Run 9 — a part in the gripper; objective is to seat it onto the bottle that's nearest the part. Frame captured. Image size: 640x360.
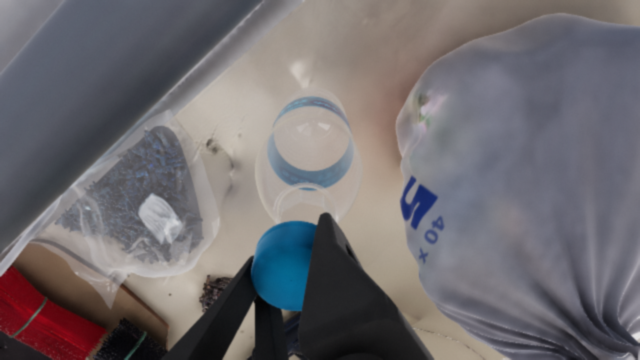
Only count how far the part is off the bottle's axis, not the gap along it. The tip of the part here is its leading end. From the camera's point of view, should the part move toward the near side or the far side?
Toward the near side.
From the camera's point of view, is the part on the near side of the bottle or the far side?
The far side.
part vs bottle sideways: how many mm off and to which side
2 mm, left
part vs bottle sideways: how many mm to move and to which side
2 mm, right
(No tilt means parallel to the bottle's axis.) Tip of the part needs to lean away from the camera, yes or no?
Yes
